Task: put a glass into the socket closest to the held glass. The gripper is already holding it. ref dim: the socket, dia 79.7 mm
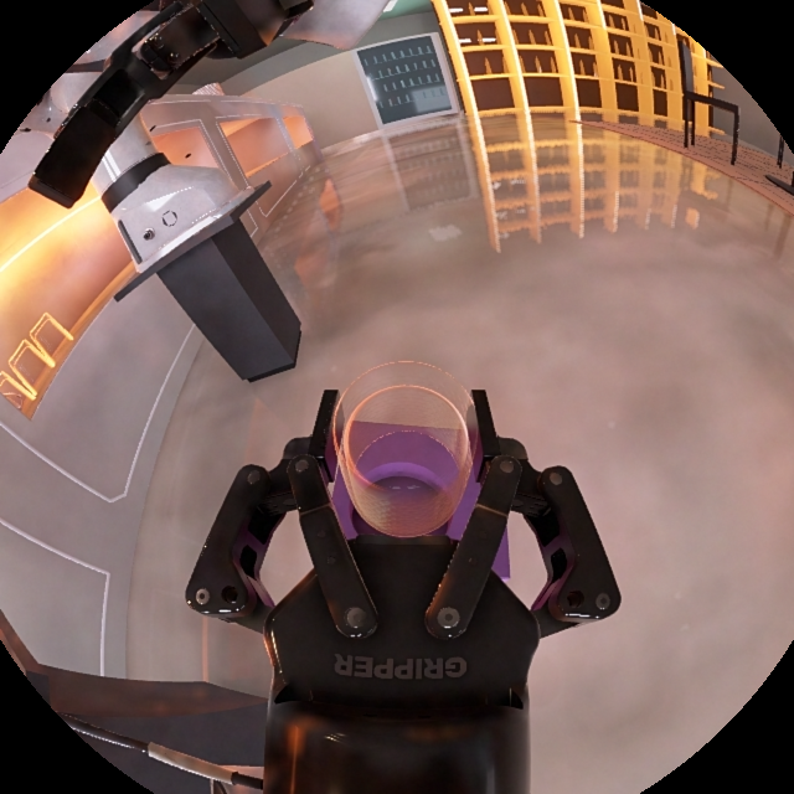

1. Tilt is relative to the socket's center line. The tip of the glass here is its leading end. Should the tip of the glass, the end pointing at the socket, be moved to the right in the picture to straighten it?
No
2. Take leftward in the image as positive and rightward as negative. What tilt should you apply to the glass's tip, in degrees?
1.9°
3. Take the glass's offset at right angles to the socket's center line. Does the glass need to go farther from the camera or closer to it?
Closer to the camera, by 3.8 mm.
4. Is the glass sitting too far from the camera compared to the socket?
Yes
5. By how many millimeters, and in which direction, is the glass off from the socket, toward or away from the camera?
3.8 mm away from the camera
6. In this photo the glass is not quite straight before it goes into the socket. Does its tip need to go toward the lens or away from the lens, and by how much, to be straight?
Toward the lens, 13.1°
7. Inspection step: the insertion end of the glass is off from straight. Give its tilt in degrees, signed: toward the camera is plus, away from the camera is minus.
-13.1°
